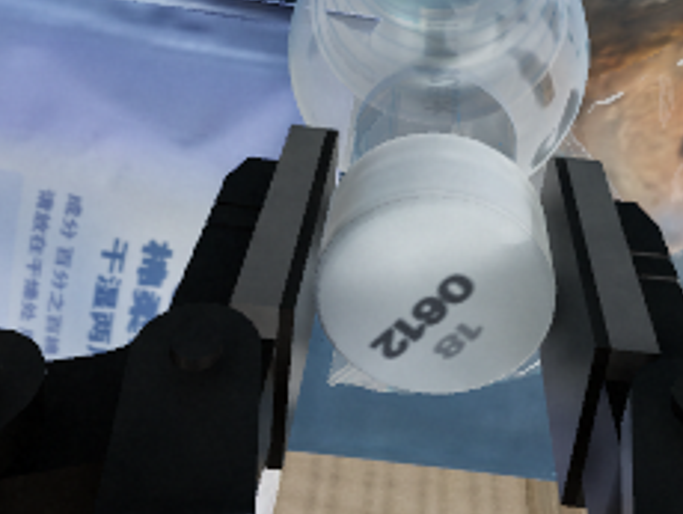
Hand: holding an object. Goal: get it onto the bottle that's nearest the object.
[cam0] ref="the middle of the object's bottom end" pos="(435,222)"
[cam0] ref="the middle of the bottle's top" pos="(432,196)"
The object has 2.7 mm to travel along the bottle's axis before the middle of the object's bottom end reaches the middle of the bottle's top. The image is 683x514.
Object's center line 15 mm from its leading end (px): (433,299)
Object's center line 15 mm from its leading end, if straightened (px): (433,299)
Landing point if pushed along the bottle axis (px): (435,210)
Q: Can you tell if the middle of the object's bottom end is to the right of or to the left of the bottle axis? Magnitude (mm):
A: Right, 0.4 mm
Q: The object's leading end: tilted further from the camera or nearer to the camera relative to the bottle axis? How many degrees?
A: Further, 0.4°
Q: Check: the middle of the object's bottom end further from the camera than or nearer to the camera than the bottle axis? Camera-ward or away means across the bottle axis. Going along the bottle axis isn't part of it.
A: Further
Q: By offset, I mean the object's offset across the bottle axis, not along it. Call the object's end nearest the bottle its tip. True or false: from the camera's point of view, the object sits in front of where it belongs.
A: False
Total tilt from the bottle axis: 0.5°
